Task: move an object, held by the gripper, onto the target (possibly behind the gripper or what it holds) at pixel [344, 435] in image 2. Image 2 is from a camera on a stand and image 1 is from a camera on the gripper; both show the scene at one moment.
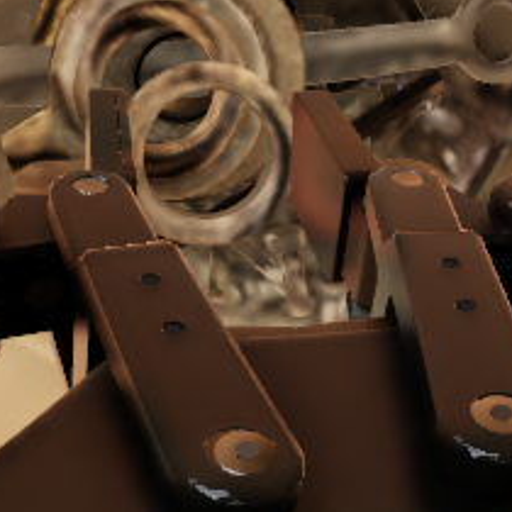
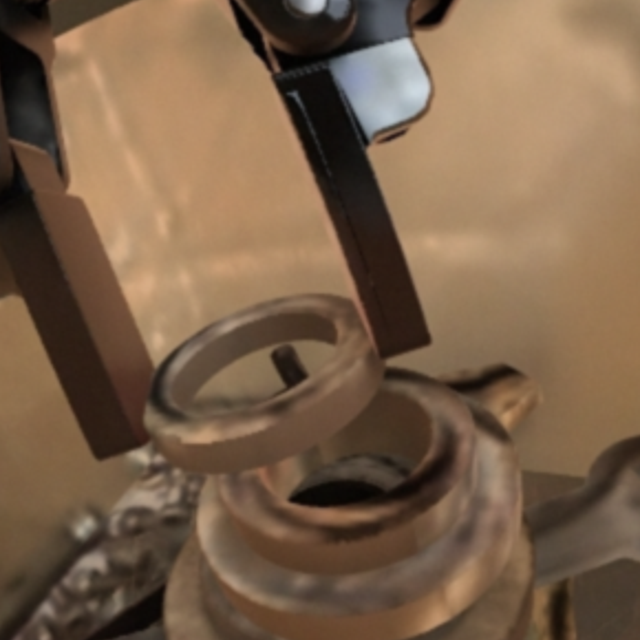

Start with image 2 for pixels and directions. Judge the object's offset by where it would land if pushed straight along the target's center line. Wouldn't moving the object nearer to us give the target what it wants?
Yes
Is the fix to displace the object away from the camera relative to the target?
No
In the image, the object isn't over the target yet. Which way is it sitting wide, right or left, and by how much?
Left, 8.4 mm
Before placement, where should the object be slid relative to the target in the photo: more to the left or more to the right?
It should be slid more to the right.
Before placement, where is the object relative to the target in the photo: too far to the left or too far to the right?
It's too far to the left.
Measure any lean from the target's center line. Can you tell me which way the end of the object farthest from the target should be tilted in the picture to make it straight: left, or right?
Right
